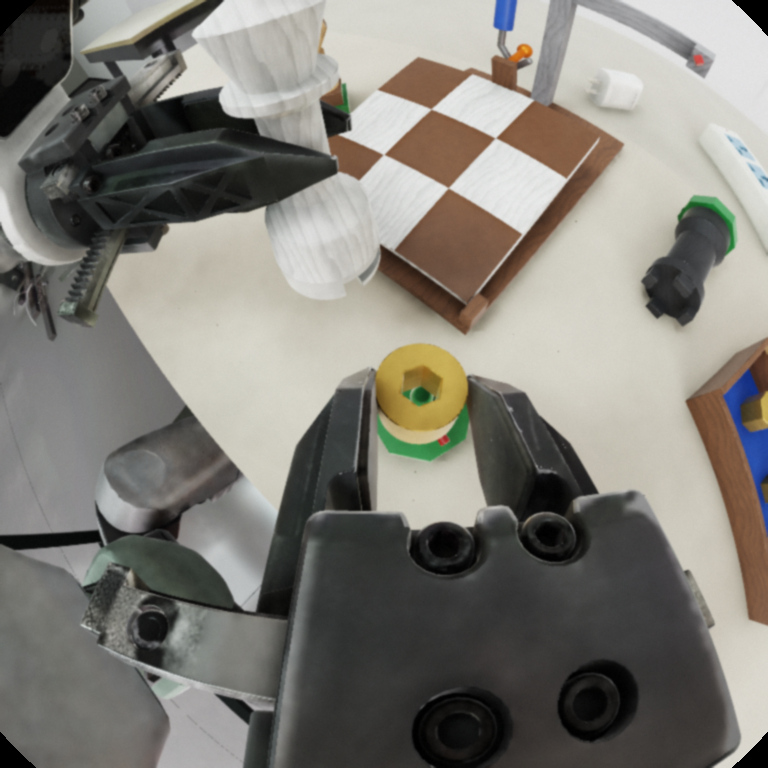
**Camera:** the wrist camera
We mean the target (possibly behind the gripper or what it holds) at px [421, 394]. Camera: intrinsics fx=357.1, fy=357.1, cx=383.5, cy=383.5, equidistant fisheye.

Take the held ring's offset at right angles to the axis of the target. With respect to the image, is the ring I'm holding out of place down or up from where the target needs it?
down
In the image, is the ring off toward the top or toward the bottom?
Bottom
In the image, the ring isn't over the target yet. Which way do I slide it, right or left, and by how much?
Right, 1.6 mm
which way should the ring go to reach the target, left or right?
right
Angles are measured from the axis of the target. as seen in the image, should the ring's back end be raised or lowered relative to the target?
it should be lowered.
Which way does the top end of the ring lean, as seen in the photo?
Right
